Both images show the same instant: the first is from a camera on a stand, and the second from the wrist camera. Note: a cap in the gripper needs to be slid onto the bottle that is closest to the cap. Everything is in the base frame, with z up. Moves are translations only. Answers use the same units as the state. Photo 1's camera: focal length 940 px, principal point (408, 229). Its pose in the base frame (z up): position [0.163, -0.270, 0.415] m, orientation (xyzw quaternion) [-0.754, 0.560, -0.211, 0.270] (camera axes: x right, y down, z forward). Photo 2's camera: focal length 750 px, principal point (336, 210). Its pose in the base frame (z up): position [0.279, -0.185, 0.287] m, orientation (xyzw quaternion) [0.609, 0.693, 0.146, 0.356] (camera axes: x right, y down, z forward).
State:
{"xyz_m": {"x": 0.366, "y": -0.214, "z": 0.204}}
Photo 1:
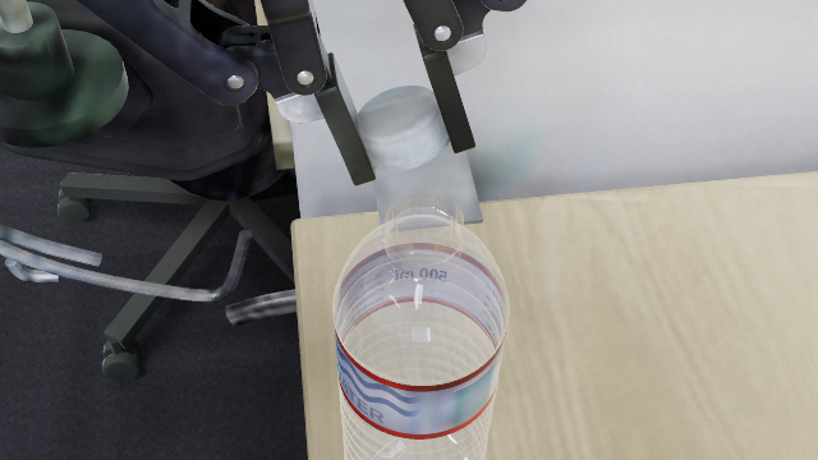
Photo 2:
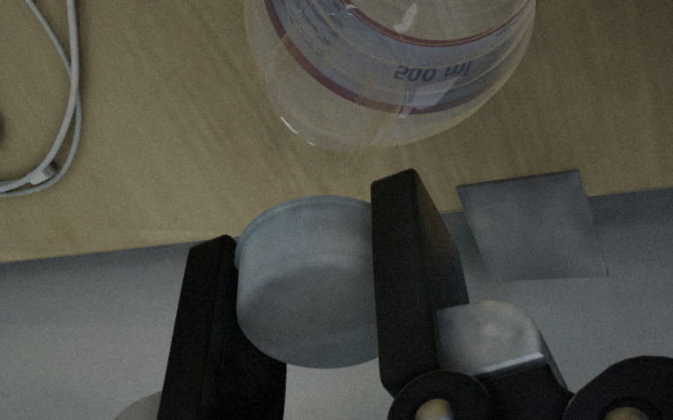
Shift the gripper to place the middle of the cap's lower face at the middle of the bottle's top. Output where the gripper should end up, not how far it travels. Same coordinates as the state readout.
{"x": 0.355, "y": -0.223, "z": 0.183}
